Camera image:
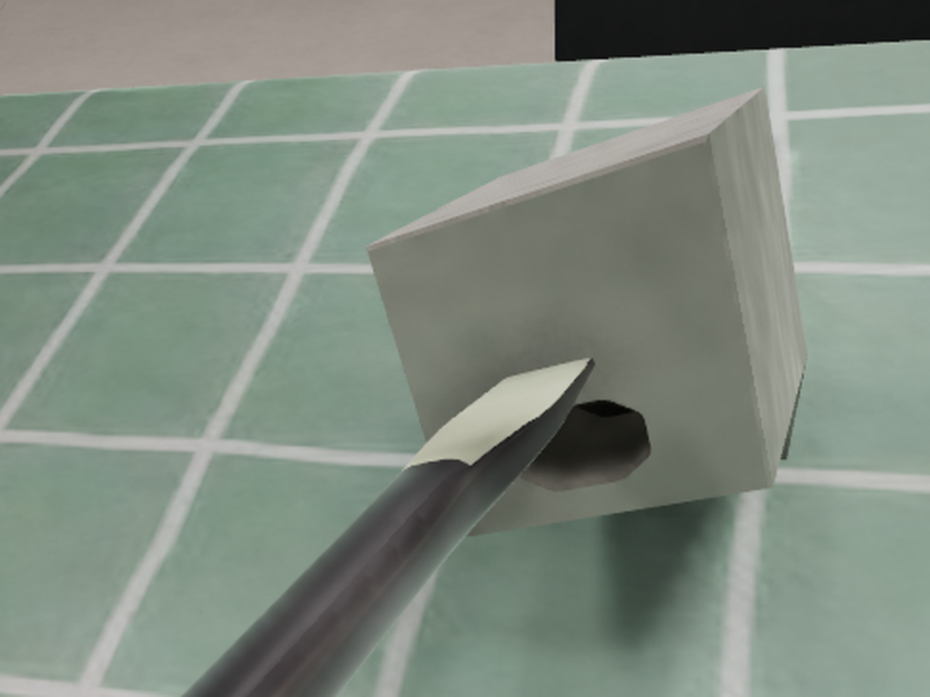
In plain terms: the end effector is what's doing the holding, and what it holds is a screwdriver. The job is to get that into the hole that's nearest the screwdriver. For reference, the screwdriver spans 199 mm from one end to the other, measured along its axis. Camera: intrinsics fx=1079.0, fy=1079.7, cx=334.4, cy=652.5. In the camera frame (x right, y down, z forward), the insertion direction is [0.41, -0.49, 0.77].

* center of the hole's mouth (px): (578, 447)
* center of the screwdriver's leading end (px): (548, 373)
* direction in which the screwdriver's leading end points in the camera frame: [0.42, -0.50, 0.75]
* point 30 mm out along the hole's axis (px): (483, 586)
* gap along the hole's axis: 10.3 mm
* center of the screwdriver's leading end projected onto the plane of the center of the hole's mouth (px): (577, 340)
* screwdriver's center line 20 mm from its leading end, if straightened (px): (473, 457)
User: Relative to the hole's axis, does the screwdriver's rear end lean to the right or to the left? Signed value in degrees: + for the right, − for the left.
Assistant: -1
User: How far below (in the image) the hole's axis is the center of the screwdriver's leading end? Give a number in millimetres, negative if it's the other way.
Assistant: -10.0
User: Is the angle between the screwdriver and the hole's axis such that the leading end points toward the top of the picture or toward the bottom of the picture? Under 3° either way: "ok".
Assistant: ok
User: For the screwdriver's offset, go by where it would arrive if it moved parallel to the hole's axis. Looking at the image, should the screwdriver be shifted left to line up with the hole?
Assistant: No
